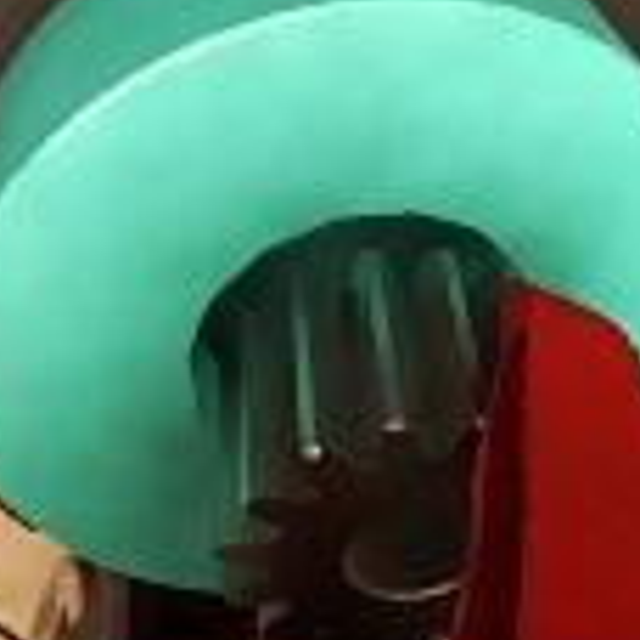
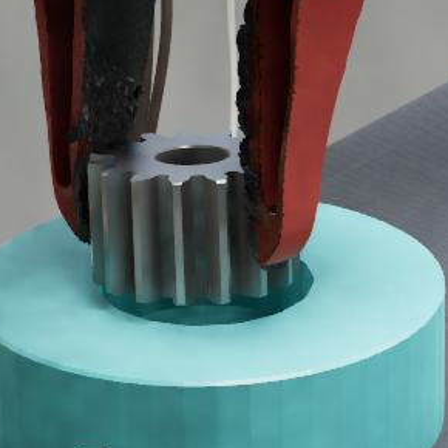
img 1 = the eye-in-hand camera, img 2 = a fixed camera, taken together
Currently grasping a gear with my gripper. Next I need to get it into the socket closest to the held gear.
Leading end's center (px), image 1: (389, 373)
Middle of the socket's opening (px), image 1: (365, 353)
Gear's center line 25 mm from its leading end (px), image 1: (417, 552)
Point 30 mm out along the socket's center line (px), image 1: (426, 561)
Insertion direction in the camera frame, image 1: [-0.24, -0.55, 0.80]
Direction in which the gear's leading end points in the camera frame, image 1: [-0.13, -0.58, 0.81]
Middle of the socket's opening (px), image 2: (206, 281)
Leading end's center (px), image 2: (196, 275)
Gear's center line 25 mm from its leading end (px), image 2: (192, 156)
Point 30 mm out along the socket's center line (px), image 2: (202, 144)
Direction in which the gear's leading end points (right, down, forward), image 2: [0.03, 0.95, 0.31]
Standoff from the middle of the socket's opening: 2.4 mm
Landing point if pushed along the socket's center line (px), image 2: (196, 286)
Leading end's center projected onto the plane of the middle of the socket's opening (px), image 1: (385, 359)
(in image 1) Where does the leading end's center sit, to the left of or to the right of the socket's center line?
Right
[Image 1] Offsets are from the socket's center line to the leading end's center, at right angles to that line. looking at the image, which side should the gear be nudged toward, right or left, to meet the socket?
left
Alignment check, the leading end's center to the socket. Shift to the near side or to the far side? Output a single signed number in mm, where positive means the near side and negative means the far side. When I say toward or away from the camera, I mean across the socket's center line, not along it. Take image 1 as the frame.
2.1
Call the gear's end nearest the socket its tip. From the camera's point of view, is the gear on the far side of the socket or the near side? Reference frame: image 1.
The far side
